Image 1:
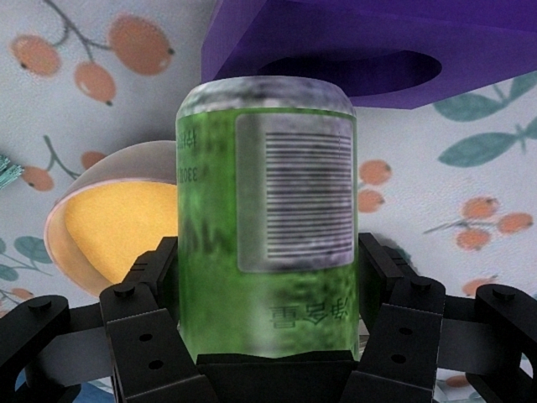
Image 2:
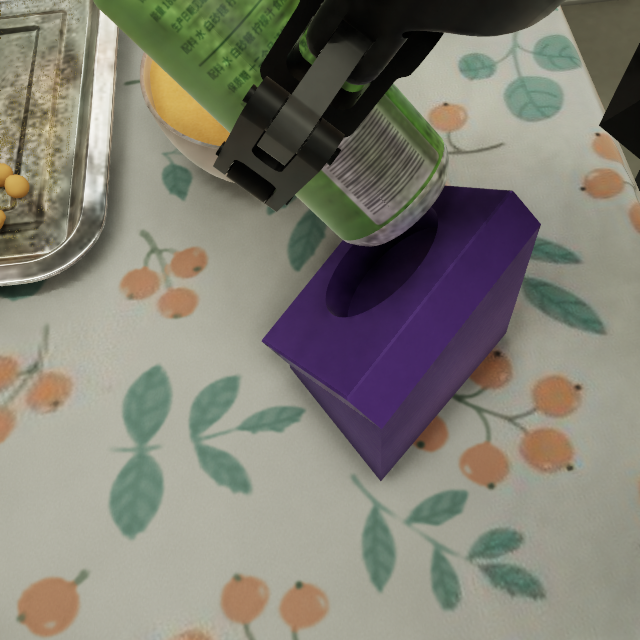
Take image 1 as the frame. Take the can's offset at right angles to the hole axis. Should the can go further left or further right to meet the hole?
right
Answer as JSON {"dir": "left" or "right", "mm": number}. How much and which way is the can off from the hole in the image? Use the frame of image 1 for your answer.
{"dir": "left", "mm": 26}
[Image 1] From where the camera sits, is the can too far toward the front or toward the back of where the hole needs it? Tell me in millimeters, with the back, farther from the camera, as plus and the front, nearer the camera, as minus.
-5 mm
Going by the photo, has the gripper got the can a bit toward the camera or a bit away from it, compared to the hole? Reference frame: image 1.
A bit toward the camera, 5 mm.
